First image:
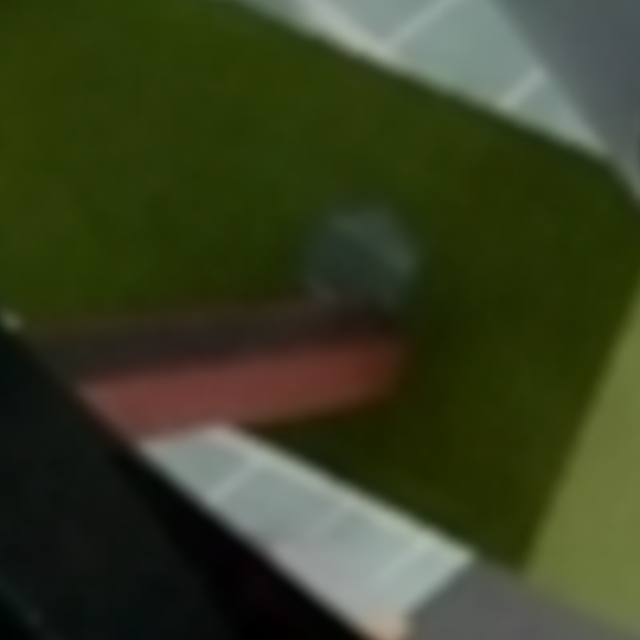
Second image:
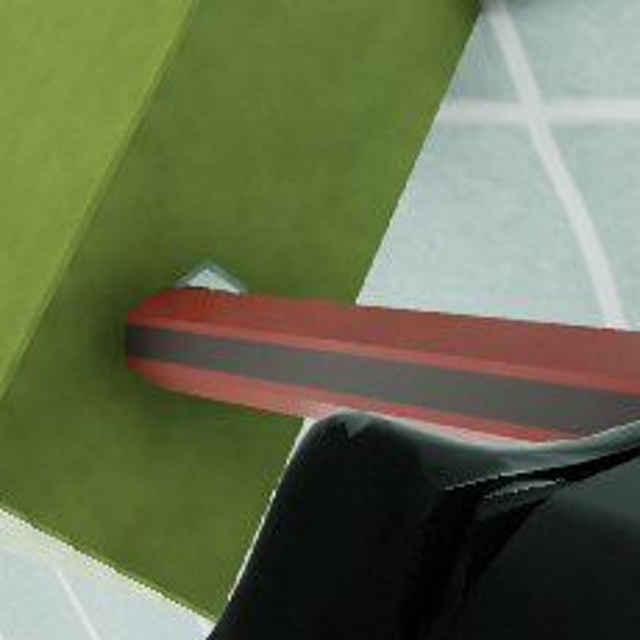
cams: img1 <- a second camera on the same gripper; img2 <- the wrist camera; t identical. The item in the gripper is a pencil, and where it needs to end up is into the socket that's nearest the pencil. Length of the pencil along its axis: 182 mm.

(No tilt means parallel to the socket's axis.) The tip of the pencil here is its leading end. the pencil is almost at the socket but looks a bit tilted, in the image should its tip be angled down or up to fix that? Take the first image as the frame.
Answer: its tip should be angled down.

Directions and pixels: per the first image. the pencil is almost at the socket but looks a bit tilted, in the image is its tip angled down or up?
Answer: its tip is angled up.

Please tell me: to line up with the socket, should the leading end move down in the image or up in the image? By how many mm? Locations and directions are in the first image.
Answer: Up, 6.7 mm

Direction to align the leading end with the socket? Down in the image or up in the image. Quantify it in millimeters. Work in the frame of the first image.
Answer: Up, 6.7 mm

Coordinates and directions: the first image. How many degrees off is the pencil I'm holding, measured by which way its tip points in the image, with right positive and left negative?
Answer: 3°

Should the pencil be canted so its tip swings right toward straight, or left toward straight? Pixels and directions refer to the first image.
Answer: Left
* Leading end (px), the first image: (357, 348)
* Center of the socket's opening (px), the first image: (358, 265)
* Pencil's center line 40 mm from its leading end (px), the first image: (144, 378)
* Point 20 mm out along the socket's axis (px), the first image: (276, 206)
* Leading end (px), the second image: (165, 337)
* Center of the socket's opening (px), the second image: (204, 321)
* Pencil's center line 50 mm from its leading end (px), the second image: (559, 396)
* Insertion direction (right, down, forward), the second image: [-0.70, 0.01, 0.71]
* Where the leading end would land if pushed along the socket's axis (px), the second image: (138, 332)
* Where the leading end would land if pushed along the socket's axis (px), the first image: (370, 357)

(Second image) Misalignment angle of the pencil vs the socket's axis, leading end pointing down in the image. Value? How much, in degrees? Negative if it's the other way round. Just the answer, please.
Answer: 1

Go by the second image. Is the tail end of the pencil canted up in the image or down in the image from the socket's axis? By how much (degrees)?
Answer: Up, 1°
